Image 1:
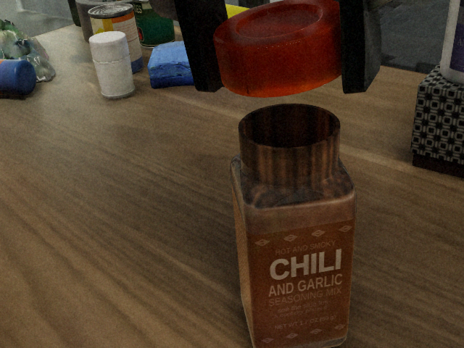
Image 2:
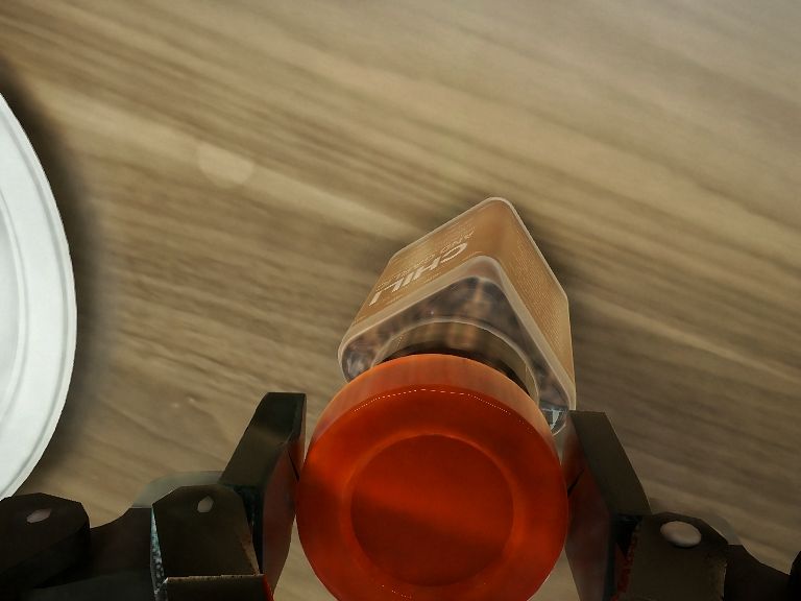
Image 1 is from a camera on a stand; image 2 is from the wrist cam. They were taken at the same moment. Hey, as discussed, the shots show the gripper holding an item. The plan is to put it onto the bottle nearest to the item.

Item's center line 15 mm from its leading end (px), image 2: (431, 513)
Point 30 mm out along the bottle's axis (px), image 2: (426, 504)
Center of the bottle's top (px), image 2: (444, 427)
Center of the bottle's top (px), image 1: (288, 124)
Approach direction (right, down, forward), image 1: [0.08, 0.84, 0.53]
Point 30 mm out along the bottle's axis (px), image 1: (287, 44)
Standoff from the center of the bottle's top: 22.8 mm
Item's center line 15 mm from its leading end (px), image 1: (278, 23)
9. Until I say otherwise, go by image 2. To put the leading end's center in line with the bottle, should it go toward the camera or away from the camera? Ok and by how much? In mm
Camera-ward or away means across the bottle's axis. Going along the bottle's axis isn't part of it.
Away, 1.8 mm
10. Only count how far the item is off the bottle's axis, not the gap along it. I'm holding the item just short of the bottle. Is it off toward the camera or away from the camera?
It's off toward the camera.
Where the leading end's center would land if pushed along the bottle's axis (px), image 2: (445, 419)
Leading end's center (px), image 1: (285, 66)
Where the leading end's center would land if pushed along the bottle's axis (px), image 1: (286, 126)
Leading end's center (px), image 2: (431, 474)
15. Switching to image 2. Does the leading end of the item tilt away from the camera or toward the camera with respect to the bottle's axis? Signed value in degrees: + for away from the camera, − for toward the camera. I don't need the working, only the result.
6
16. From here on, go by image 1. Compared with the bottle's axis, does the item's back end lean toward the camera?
Yes
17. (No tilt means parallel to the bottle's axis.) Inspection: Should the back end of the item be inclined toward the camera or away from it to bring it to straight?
The back end should be inclined 3° away from the camera.
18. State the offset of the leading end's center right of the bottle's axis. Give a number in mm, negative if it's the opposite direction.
-0.7
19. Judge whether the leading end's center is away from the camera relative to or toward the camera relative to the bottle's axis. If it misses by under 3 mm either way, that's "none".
none
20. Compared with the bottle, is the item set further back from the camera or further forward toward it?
Further forward
